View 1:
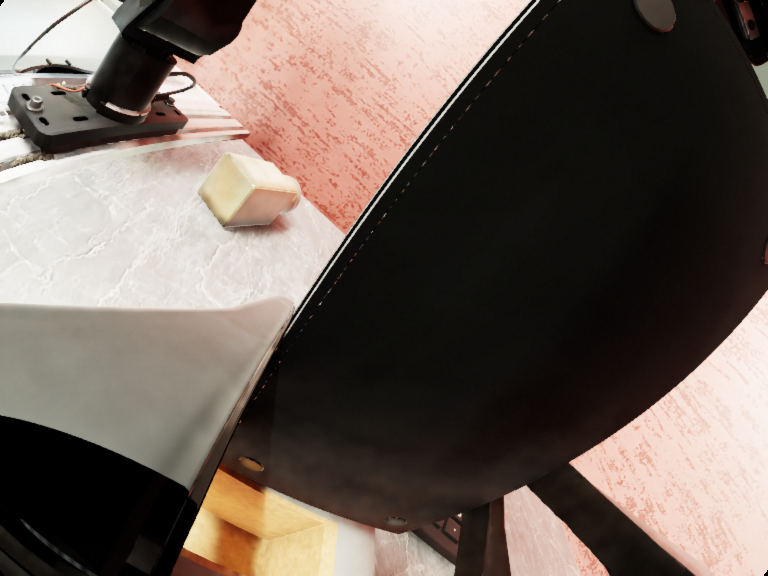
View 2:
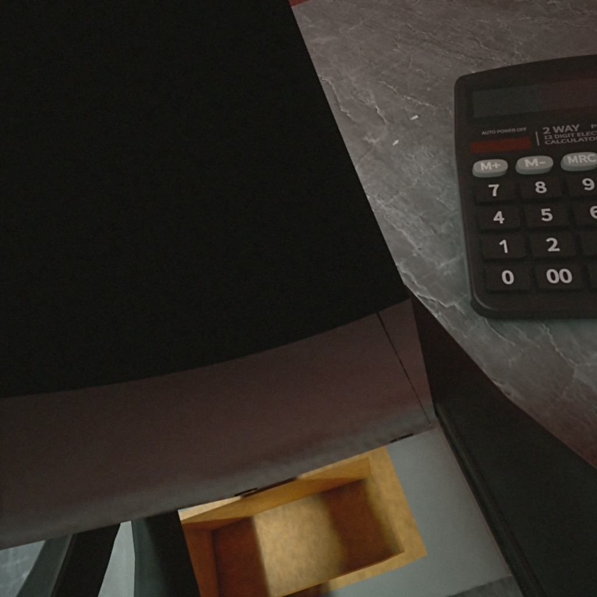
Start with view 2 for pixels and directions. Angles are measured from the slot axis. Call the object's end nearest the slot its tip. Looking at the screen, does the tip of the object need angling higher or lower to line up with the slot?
Lower
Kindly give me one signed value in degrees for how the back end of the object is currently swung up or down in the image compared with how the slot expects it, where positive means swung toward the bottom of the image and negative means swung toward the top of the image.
+11°
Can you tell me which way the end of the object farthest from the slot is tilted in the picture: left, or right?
Left
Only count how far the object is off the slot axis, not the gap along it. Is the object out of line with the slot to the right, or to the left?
right
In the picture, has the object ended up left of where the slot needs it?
No
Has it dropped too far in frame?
No
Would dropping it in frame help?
Yes
